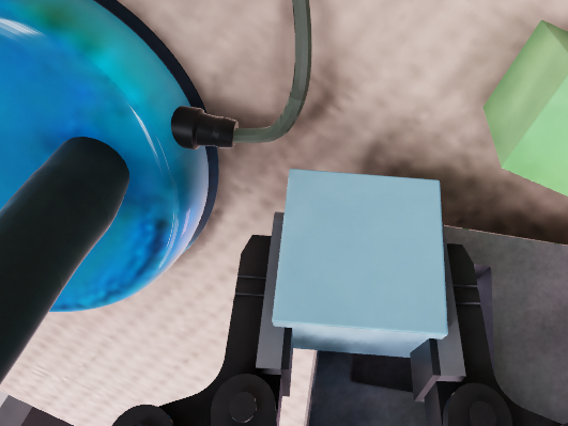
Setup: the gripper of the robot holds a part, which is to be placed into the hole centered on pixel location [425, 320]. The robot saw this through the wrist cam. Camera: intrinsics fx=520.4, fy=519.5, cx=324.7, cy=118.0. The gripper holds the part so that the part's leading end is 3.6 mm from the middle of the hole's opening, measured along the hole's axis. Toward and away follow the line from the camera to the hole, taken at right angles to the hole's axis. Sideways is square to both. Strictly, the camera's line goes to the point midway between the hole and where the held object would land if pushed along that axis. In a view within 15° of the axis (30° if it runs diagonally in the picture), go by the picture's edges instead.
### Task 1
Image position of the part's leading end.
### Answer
(350, 285)
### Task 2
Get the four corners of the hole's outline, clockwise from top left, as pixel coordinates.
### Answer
(364, 245), (491, 266), (495, 406), (349, 381)
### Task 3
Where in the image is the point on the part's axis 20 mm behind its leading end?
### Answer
(357, 266)
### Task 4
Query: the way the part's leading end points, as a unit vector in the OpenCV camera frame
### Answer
[-0.05, 0.51, 0.86]
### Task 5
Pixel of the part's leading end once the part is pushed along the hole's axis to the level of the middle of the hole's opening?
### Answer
(349, 289)
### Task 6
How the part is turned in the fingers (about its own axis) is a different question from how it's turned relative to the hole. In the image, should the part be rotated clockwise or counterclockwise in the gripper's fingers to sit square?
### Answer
counterclockwise
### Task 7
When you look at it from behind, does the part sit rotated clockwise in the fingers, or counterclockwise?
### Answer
clockwise
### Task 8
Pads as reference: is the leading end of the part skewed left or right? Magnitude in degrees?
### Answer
0.4 degrees left
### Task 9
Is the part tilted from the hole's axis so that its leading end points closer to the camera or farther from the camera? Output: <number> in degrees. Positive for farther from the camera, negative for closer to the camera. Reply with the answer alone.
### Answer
2.7
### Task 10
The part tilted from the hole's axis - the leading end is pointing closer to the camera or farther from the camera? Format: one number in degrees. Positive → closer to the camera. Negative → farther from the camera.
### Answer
-2.7
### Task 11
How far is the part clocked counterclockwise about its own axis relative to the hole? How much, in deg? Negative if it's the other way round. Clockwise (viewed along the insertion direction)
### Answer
4.8
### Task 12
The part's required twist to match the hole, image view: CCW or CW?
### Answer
CW
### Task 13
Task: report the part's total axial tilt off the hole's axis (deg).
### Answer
2.9
